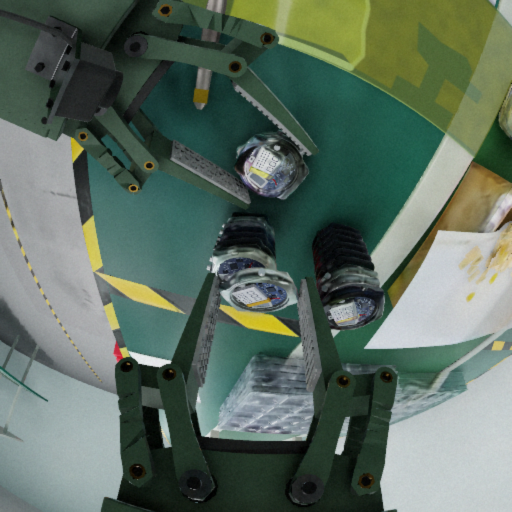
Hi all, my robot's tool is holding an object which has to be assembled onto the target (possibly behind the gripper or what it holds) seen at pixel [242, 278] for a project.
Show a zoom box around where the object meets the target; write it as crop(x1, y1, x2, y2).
crop(220, 190, 390, 360)
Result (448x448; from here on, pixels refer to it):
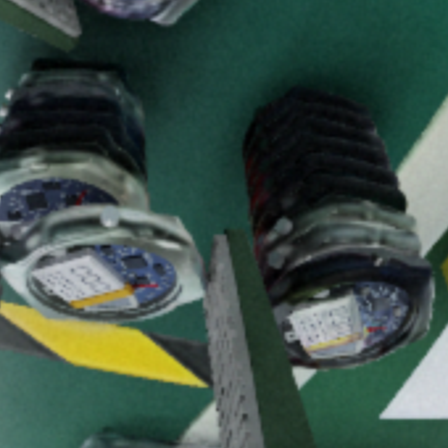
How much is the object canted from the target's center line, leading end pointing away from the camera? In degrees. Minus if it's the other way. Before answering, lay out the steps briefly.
If it were straight, the object would be seen about 49° from end-on
It's seen about 58° from end-on
Its tail end leans 58 - 49 = 9° further from the camera, so its leading end points nearer to the camera
Answer: -9
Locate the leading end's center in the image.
(105, 252)
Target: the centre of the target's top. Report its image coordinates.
(59, 233)
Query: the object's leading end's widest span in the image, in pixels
174
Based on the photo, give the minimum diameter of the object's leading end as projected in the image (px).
92
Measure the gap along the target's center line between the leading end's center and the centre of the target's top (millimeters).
5.5
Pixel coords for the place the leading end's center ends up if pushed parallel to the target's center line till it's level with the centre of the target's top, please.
(106, 236)
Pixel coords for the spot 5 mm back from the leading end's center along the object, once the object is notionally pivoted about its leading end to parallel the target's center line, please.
(104, 268)
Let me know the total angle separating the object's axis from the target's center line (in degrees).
9
